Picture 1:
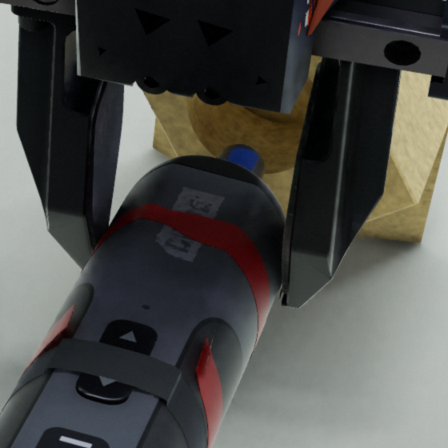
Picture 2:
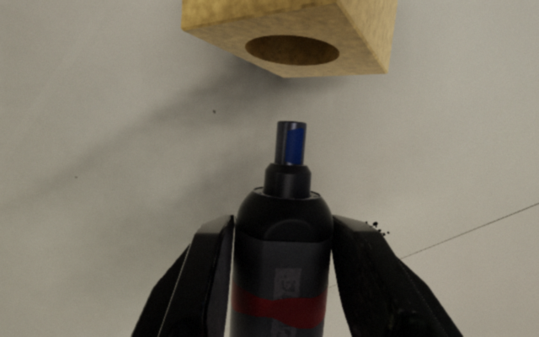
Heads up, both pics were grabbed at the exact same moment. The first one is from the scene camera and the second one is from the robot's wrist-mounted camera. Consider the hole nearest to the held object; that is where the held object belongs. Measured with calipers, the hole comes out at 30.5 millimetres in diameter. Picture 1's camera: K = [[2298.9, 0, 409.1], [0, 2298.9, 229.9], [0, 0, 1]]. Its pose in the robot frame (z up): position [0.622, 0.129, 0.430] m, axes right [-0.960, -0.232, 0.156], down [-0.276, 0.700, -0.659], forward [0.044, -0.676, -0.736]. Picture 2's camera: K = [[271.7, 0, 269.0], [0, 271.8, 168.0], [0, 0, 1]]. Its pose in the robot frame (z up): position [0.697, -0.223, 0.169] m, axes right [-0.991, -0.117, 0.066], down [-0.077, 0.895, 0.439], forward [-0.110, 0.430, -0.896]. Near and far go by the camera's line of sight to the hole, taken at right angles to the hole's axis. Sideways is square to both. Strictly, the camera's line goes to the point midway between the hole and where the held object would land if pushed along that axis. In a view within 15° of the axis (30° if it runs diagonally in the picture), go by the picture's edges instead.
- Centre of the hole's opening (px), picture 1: (255, 111)
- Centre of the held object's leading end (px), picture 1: (241, 165)
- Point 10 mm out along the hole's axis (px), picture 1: (244, 130)
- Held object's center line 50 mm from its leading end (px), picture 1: (184, 277)
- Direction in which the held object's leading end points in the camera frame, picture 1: [0.15, -0.45, 0.88]
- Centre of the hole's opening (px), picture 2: (291, 52)
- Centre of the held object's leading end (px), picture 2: (292, 122)
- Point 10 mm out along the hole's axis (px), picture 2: (288, 84)
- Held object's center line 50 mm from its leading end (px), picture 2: (280, 260)
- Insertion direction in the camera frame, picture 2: [0.09, -0.99, -0.12]
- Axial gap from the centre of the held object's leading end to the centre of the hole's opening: 22.1 mm
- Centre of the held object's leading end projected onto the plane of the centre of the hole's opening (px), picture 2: (298, 55)
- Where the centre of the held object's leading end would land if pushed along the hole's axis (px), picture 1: (264, 122)

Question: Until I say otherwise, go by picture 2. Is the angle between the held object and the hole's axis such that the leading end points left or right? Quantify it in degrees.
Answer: Left, 1 degree

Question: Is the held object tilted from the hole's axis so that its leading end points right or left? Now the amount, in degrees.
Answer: Left, 1 degree

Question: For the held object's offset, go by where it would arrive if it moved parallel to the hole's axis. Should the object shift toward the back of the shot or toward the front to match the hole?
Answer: Toward the front

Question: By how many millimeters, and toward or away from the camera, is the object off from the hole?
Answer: 2.4 mm away from the camera.

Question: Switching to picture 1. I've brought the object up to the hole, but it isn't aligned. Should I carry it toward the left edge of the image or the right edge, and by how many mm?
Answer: The left edge, 3.1 mm

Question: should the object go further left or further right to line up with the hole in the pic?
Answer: further left
